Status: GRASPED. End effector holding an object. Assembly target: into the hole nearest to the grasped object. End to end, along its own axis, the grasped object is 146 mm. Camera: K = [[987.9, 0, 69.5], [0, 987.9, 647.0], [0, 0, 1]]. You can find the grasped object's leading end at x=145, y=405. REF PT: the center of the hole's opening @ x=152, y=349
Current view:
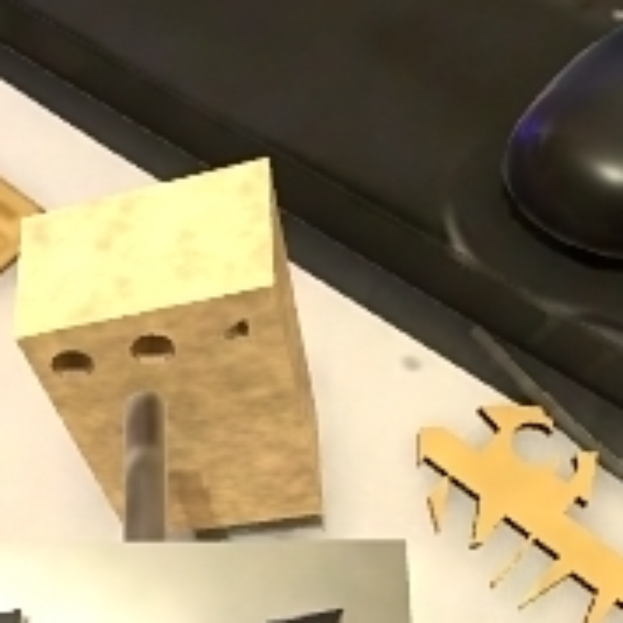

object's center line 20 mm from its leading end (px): x=145, y=484
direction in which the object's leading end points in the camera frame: [0.04, -0.86, 0.51]
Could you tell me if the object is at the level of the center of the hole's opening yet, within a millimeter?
no
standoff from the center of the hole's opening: 12.7 mm
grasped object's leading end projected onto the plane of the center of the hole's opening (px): x=146, y=353
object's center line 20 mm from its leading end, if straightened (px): x=144, y=492
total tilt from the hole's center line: 7.4°
